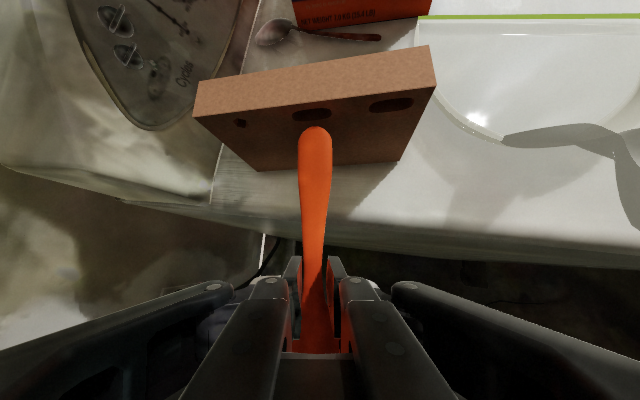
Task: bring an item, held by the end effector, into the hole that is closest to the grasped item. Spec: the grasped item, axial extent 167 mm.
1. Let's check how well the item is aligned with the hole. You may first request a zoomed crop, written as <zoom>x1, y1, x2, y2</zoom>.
<zoom>240, 70, 400, 230</zoom>
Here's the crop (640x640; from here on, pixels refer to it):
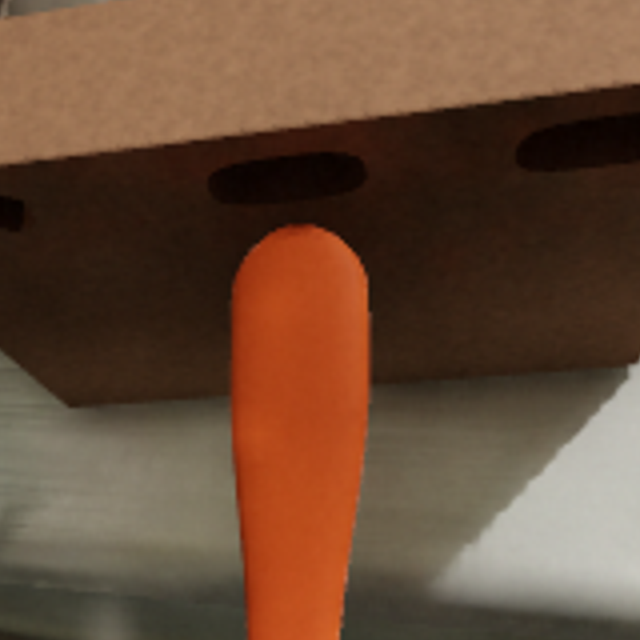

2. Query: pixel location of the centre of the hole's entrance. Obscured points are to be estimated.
(286, 180)

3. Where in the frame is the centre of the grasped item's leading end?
(299, 233)

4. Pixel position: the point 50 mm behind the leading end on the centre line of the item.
(299, 531)

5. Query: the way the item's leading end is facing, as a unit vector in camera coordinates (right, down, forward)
[-0.01, -0.99, 0.16]

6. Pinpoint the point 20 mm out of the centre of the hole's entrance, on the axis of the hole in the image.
(285, 288)

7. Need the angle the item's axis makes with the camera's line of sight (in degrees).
61.1 degrees

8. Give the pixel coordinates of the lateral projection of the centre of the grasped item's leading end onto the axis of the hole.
(285, 216)

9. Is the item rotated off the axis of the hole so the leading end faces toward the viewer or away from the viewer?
Toward

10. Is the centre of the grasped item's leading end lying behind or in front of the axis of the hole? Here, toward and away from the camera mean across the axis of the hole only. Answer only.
Behind

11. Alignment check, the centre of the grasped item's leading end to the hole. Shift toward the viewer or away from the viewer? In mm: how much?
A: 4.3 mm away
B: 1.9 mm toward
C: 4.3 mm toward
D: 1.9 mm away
C

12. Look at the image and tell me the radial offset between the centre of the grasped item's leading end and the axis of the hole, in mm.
4.8 mm
